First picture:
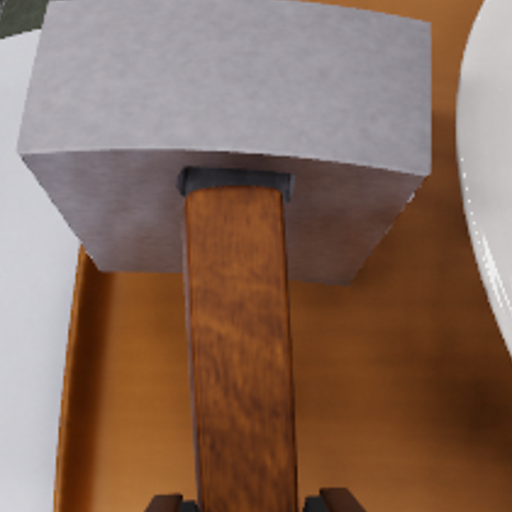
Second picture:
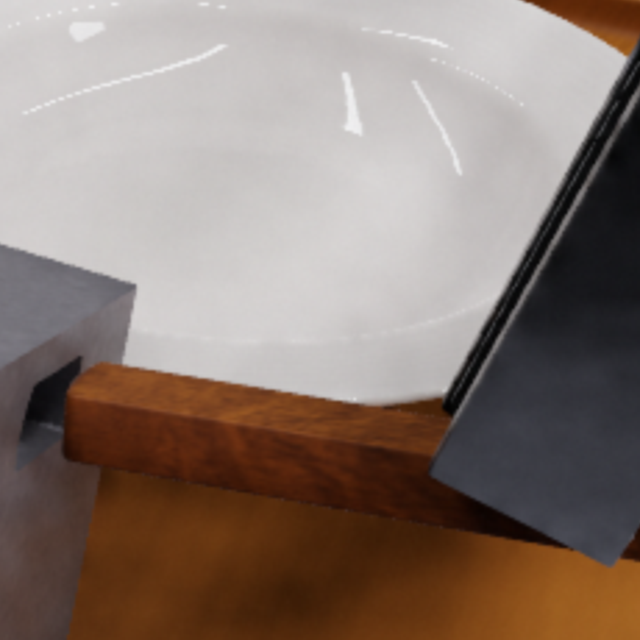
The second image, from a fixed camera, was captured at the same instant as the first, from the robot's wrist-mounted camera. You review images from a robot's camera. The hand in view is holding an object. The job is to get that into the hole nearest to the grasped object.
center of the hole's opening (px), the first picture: [234, 184]
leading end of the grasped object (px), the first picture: [230, 197]
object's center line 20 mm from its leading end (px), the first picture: [236, 308]
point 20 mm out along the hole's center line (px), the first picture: [224, 295]
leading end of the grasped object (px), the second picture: [71, 408]
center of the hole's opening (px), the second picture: [49, 412]
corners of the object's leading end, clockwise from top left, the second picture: [89, 358], [85, 420], [53, 460], [57, 395]
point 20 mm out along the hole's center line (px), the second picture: [181, 457]
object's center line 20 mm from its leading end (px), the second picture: [213, 432]
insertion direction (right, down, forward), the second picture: [-0.89, -0.27, 0.37]
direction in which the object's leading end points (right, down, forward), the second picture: [-0.95, -0.13, 0.29]
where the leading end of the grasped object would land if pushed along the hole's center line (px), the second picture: [50, 401]
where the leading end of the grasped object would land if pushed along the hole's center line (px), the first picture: [231, 180]
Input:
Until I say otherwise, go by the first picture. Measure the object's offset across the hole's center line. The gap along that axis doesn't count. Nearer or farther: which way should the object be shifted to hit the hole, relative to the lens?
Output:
Farther
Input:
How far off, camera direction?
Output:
1.8 mm too close to the camera.
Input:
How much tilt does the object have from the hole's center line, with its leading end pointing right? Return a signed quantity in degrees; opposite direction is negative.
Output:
-7
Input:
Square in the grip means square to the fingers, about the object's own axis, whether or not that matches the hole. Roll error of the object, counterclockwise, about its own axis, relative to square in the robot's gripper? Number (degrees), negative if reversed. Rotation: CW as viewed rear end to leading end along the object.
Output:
1
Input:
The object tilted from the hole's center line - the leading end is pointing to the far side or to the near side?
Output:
far side
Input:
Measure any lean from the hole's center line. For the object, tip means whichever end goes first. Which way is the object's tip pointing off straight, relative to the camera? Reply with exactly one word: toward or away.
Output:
away
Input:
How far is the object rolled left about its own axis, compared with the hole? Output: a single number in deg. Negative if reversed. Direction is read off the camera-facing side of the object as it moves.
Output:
2
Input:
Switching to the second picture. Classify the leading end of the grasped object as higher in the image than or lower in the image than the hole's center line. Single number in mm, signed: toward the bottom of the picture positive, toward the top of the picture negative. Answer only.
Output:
-1.6
